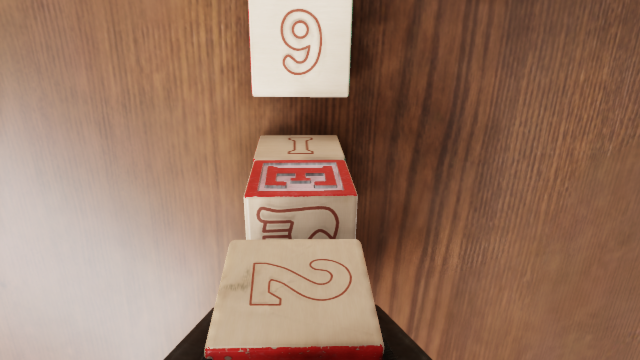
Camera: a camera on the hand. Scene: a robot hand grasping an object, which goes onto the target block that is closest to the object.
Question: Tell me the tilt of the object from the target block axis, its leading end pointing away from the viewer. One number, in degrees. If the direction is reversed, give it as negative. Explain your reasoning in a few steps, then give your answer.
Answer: If it were straight, the object would be seen about 36° from end-on
It's seen about 43° from end-on
Its tail end leans 43 - 36 = 7° away from the viewer, so its leading end points toward the viewer
Answer: -7
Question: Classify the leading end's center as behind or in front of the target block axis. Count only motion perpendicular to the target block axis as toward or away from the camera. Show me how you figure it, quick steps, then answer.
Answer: Leading end at (295, 287), target block at (301, 247)
Gap along the axis ≈ 11.3 mm
Pushed straight on, it lands at (295, 262)
Its miss has a component of 14.6 px away from the viewer
Scale that way ≈ 3.23 px/mm
Offset = 14.6 / 3.23 = 4.5 mm
Answer: Behind
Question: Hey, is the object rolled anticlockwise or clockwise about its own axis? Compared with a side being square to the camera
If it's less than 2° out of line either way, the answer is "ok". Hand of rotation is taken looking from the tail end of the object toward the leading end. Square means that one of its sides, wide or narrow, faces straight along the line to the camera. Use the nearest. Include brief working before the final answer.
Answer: Across its leading end, its midline runs from (233, 288) to (356, 286)
Square to the camera, that would run from (233, 288) to (356, 286)
So it's rolled about 0°
Answer: ok
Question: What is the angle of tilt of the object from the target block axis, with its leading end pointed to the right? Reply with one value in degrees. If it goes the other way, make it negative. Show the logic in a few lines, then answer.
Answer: Leading end at (295, 287)
10 mm back along its center line: (295, 318)
If it were straight, that would be at (295, 314)
The difference has a component of 0.4 px to the left
At about 4.49 px/mm, that's 0.4 / 4.49 = 0.1 mm
Its tail end leans asin(0.1 / 10) = 1° that way, so its leading end points to the right
Answer: 1
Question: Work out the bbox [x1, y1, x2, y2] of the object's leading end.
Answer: [228, 237, 361, 331]
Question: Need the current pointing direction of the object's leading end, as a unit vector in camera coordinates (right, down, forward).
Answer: [-0.05, -0.47, 0.88]
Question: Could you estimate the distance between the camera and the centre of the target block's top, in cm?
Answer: 11.1 cm
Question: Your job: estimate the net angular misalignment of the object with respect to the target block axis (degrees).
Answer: 7
